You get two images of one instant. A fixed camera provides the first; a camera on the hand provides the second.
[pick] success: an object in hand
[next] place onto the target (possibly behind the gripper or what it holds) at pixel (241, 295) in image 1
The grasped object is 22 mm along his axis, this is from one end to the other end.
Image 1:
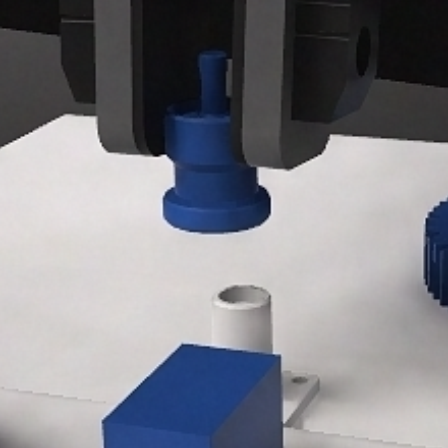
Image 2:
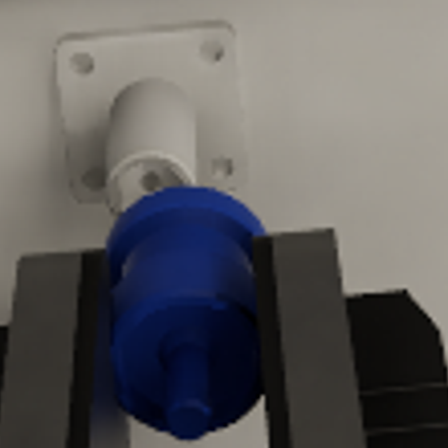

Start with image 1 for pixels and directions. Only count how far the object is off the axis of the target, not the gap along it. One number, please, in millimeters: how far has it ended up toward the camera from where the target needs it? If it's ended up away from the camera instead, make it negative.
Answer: -1.3 mm
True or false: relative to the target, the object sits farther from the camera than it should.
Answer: True
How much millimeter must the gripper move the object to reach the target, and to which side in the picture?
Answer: 2.9 mm to the right
